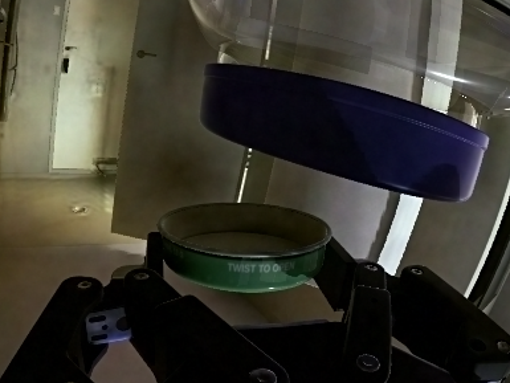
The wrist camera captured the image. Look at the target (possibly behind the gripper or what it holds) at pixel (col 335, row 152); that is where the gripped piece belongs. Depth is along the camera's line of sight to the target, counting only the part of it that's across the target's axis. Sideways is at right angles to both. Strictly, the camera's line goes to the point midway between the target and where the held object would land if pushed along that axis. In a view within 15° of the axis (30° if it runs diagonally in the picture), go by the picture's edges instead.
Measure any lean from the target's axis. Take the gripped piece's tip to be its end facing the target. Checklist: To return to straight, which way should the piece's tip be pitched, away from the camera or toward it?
The tip should be pitched 3° toward the camera.
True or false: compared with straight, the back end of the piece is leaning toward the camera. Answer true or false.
true
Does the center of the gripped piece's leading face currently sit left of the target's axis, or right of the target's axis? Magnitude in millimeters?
left, 30.0 mm
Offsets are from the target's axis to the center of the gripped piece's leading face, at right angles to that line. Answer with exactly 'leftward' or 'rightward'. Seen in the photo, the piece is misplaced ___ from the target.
leftward
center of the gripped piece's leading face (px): (244, 221)
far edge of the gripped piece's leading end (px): (257, 203)
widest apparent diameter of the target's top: 277 px
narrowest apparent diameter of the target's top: 35 px
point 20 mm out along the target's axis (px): (323, 199)
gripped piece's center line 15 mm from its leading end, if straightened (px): (237, 252)
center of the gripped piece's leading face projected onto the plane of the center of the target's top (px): (264, 135)
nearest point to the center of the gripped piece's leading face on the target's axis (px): (312, 236)
